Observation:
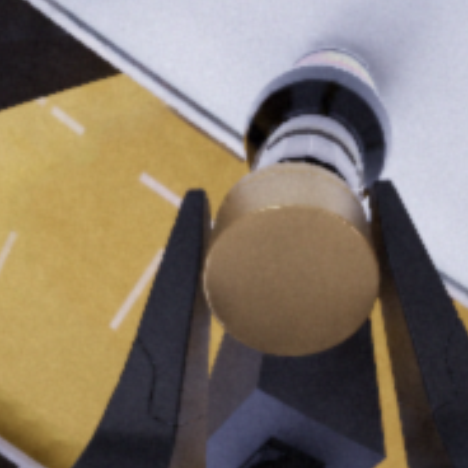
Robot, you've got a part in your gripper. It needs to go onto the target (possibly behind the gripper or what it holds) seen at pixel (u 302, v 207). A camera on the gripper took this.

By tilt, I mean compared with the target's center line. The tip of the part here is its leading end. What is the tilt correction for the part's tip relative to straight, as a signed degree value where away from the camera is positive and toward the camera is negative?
+4°
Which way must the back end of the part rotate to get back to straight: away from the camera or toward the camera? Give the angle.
Toward the camera, 4°
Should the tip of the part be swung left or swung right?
It should be swung right.
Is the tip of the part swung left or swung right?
It's swung left.
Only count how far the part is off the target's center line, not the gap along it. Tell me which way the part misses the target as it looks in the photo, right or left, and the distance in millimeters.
Left, 1.5 millimeters
